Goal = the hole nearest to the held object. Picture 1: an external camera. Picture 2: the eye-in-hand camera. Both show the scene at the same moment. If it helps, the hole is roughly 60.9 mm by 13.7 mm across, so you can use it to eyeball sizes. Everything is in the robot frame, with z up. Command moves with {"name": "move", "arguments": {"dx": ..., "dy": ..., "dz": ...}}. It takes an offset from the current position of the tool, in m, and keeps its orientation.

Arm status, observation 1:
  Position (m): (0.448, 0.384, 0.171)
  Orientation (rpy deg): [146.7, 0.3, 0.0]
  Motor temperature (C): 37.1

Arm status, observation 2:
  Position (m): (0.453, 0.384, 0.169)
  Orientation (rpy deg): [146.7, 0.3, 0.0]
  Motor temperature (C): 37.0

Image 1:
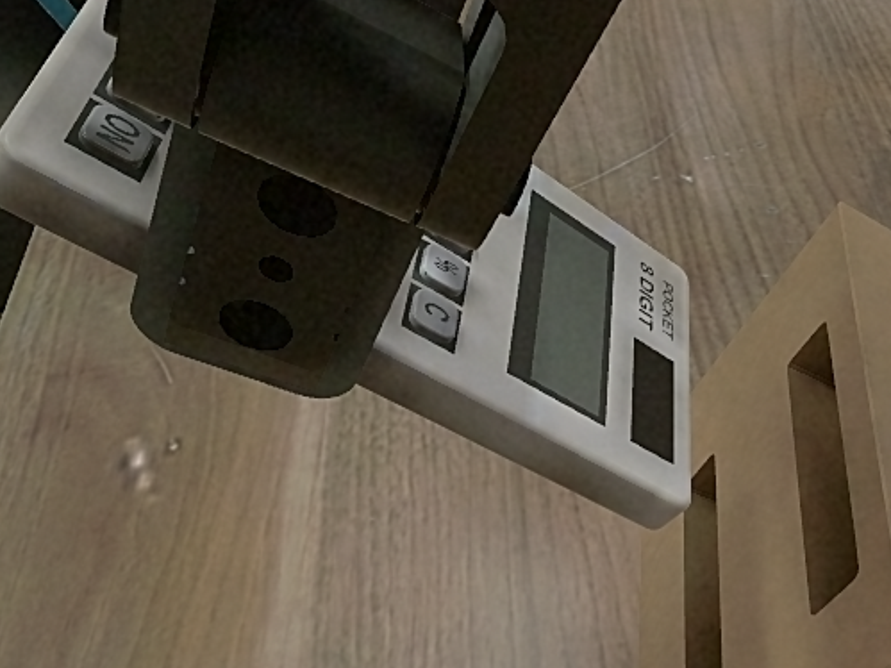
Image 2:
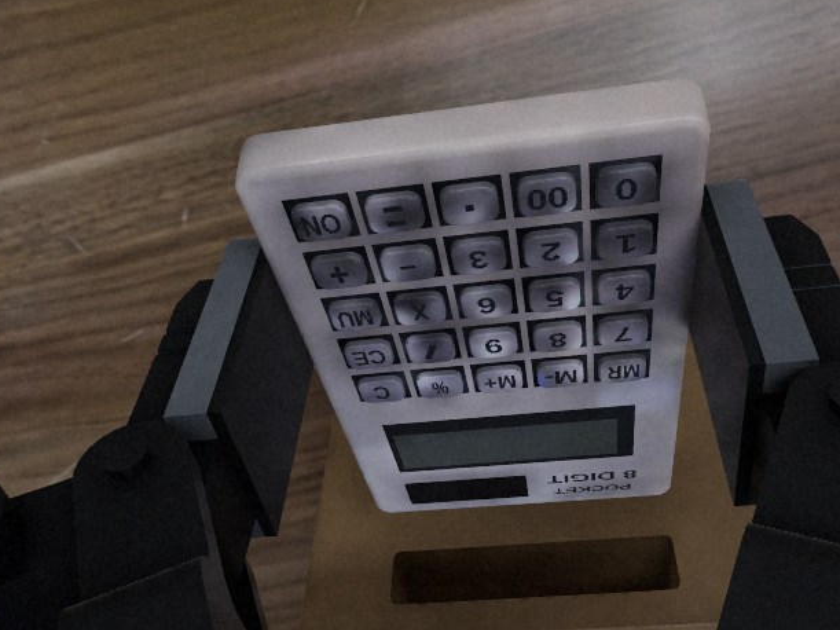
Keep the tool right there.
{"name": "move", "arguments": {"dx": 0.000, "dy": 0.000, "dz": 0.000}}
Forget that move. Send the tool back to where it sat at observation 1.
{"name": "move", "arguments": {"dx": -0.005, "dy": 0.000, "dz": 0.002}}
